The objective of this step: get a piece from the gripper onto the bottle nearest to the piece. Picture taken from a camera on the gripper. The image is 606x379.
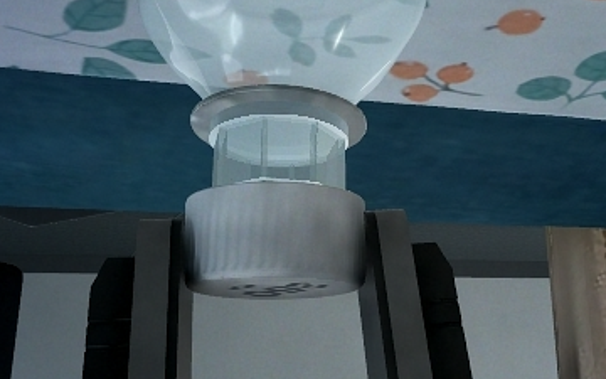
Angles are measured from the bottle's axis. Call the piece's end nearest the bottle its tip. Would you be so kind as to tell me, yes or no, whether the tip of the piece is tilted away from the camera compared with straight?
No

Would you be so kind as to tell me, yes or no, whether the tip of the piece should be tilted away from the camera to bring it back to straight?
Yes

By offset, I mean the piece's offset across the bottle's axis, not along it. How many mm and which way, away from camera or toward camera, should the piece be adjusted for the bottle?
10.1 mm away from the camera.
